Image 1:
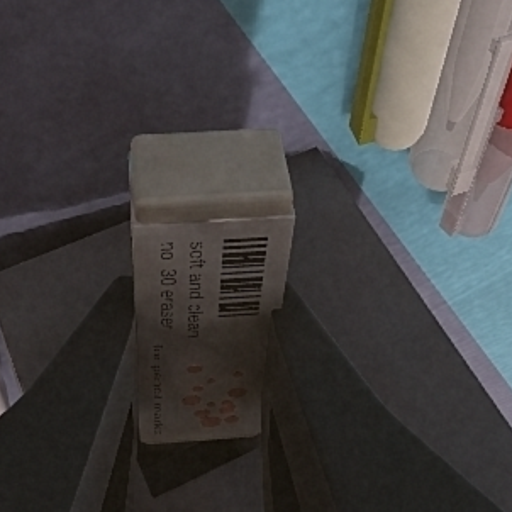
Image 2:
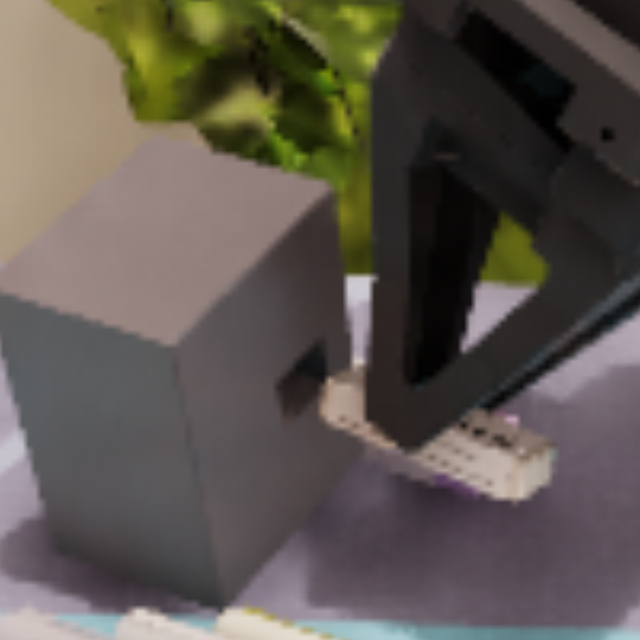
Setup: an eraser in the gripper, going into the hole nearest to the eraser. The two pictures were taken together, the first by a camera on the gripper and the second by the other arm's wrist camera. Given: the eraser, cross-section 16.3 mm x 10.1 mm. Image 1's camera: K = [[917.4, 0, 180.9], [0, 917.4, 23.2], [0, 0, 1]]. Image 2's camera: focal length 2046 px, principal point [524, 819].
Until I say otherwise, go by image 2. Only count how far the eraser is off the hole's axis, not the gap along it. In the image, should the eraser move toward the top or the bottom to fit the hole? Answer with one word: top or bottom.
bottom
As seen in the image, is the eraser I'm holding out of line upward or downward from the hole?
upward
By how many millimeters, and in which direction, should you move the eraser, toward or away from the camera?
0.6 mm away from the camera
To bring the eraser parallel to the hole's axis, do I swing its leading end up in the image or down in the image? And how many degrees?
Down, 5°
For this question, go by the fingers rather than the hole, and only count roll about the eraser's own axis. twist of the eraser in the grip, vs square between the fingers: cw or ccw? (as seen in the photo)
ccw
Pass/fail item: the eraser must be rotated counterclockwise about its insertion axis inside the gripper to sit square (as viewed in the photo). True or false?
False
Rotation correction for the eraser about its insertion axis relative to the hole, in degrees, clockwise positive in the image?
-20
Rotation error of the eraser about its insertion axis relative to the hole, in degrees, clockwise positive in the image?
+20
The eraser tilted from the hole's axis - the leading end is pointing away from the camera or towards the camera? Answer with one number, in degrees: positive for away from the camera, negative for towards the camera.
-1
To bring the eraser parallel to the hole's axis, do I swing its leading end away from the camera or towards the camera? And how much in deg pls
Away, 1°
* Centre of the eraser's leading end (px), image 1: [197, 408]
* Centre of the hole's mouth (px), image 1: [195, 424]
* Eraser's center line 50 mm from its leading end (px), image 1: [209, 169]
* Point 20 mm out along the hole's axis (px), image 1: [197, 366]
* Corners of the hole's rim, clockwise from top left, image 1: [116, 410], [234, 356], [277, 438], [152, 499]
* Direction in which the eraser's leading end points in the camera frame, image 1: [-0.01, 0.76, 0.65]
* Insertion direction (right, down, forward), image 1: [0.00, 0.69, 0.72]
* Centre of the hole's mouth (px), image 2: [303, 383]
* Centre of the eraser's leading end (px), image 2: [341, 388]
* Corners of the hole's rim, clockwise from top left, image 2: [322, 335], [328, 382], [283, 431], [276, 383]
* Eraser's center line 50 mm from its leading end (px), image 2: [533, 472]
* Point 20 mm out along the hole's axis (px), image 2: [379, 407]
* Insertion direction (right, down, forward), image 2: [-0.88, -0.34, 0.32]
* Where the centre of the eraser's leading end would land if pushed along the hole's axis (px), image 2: [303, 376]
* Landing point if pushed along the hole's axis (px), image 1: [196, 435]
